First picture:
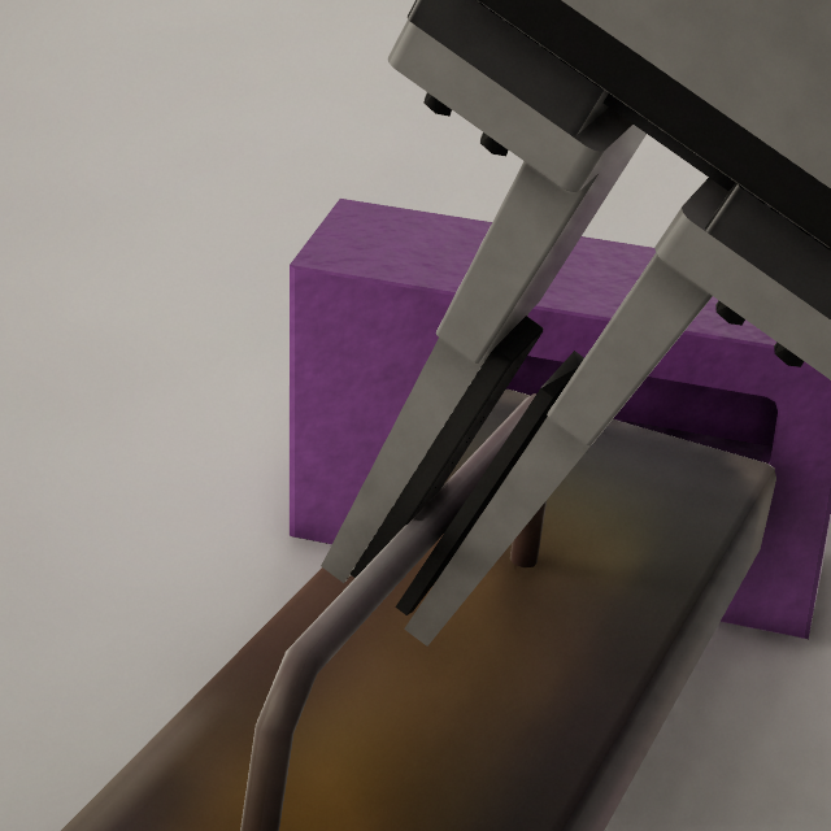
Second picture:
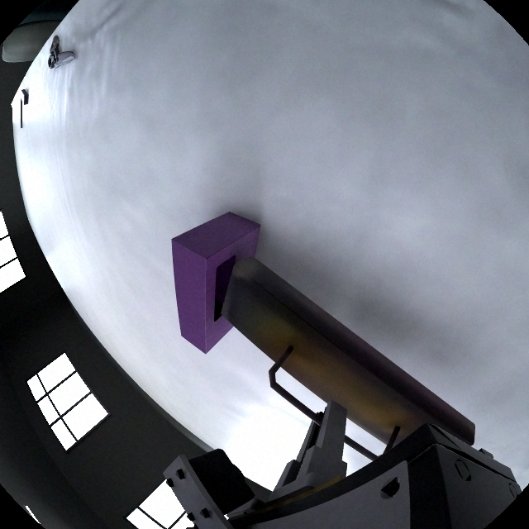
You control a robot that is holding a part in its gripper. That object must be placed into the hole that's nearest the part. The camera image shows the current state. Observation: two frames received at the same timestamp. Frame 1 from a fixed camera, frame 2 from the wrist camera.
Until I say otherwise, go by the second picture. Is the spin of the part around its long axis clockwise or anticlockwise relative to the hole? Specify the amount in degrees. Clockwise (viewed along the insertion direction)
clockwise, 3°
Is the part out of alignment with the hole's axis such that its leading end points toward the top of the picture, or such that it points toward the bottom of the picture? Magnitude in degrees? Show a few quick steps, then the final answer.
Leading end at (234, 286)
50 mm back along its center line: (282, 326)
If it were straight, that would be at (288, 316)
The difference has a component of 11.8 px toward the bottom of the picture
At about 1.35 px/mm, that's 11.8 / 1.35 = 8.7 mm
Its rear end leans asin(8.7 / 50) = 10° that way, so its leading end points toward the top of the picture
Answer: up, 10°
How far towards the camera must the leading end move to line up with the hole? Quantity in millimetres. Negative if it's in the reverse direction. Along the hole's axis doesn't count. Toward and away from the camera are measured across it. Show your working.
The second picture: leading end at (234, 286), hole at (224, 290)
The first picture: leading end at (628, 467), hole at (619, 422)
Let g be the gap along the axis, d the offset away from the second picture's camera, and s the offset downward in the second picture
s ≈ -7.5 mm
In the second picture it looks 5.2 mm out along the axis: 0.91 g + 0.42 d + 0.01 s = 5.2
In the first picture it looks 4.9 mm across the axis (right is positive): -0.58 d - 0.82 s = 4.9
Solving: g = 4.8 mm, d = 2.2 mm
Answer: 2.2
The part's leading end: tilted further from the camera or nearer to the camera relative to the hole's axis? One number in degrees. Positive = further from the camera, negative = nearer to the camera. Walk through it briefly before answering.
If it were straight, the part would be seen about 67° from end-on
It's seen about 67° from end-on
Its rear end leans 67 - 67 = 0°
Answer: 0
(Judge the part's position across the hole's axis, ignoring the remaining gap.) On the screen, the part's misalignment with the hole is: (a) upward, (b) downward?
(a) upward
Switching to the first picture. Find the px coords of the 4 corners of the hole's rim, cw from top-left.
(474, 346), (779, 399), (764, 498), (468, 444)
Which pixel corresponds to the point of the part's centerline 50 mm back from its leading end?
(547, 574)
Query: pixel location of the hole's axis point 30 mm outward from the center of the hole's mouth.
(588, 502)
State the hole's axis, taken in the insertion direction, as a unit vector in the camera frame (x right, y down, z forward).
[0.28, -0.50, 0.82]
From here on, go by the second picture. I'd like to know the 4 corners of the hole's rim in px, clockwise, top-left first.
(216, 267), (236, 253), (229, 308), (214, 322)
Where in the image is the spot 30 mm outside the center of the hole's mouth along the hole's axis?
(255, 309)
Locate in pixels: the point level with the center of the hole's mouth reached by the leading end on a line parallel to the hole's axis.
(229, 283)
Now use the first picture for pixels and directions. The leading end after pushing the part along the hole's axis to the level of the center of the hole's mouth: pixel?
(633, 454)
